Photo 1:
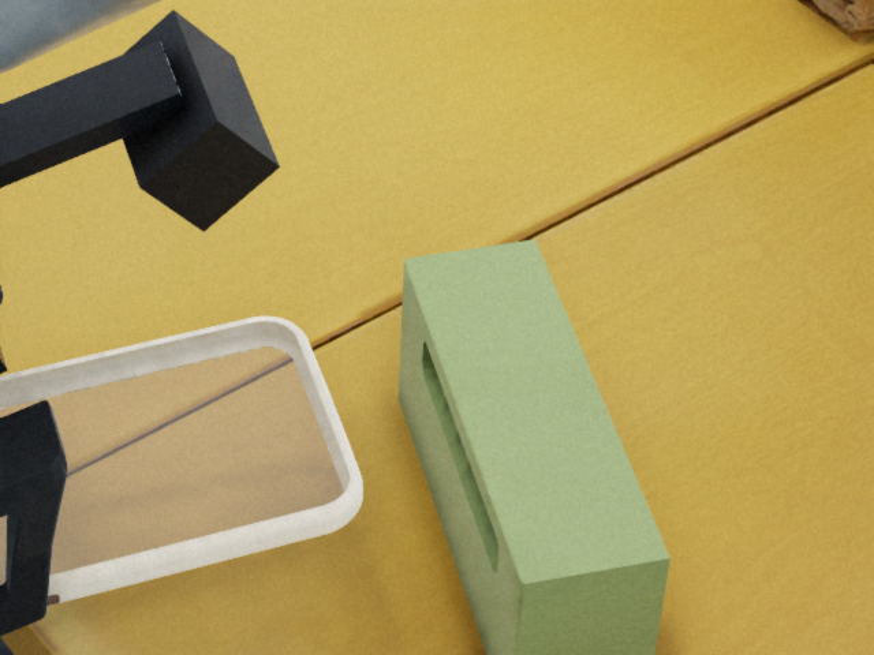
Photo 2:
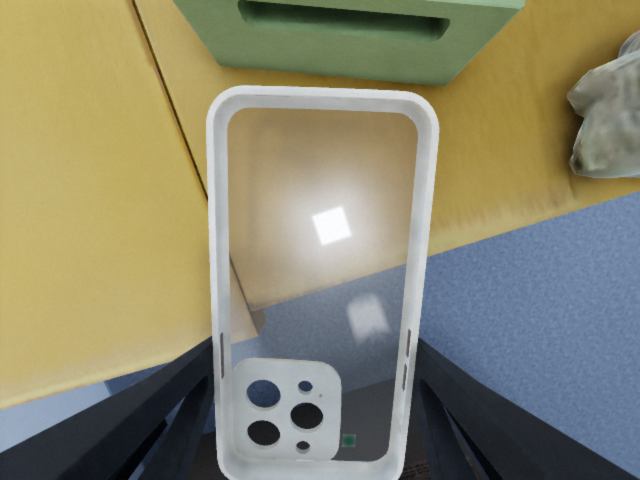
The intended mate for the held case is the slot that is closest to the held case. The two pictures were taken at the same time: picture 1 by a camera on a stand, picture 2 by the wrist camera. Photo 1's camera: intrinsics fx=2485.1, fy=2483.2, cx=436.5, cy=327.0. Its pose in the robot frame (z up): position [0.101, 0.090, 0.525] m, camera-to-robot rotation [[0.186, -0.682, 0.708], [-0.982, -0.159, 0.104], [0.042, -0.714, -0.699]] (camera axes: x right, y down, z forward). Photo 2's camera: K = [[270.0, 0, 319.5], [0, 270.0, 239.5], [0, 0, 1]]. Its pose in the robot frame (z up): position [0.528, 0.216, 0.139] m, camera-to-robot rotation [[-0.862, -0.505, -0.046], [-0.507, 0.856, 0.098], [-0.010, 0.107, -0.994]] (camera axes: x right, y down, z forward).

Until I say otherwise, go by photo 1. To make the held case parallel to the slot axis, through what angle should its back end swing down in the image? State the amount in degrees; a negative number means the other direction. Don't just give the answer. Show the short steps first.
Leading end at (335, 410)
50 mm back along its center line: (151, 455)
If it were straight, that would be at (148, 440)
The difference has a component of 15.8 px down in the image
At about 3.82 px/mm, that's 15.8 / 3.82 = 4.1 mm
Its back end leans asin(4.1 / 50) = 5° that way, so its leading end points up in the image
Answer: -5

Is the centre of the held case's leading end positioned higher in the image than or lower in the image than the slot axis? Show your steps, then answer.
Leading end at (335, 410), slot at (458, 454)
Gap along the axis ≈ 33.9 mm
Pushed straight in, it lands at (458, 390)
Its miss has a component of 62.8 px up in the image
Scale that way ≈ 3.69 px/mm
Offset = 62.8 / 3.69 = 17.0 mm
Answer: higher

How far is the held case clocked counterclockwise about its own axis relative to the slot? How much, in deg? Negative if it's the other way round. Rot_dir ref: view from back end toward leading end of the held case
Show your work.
Across its leading end, its midline runs from (304, 332) to (367, 492)
Matched to the slot, that would run from (304, 333) to (367, 492)
So it's rolled about 0°
Answer: 0

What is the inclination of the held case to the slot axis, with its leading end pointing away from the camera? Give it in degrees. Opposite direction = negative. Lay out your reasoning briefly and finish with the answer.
If it were straight, the held case would be seen about 81° from end-on
It's seen about 81° from end-on
Its back end leans 81 - 81 = 0°
Answer: 0

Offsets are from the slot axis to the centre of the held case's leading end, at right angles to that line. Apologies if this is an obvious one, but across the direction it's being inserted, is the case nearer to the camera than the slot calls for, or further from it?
nearer

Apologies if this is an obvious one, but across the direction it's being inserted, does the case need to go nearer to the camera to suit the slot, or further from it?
further
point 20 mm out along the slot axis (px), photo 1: (387, 466)
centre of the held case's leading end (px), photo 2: (323, 90)
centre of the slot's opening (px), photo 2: (342, 22)
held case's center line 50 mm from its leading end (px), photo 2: (318, 242)
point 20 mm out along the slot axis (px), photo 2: (337, 77)
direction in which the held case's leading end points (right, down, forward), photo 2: [0.03, -0.98, -0.17]
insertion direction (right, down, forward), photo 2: [0.09, -0.99, -0.11]

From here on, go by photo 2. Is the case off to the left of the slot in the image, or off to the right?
It's off to the left.
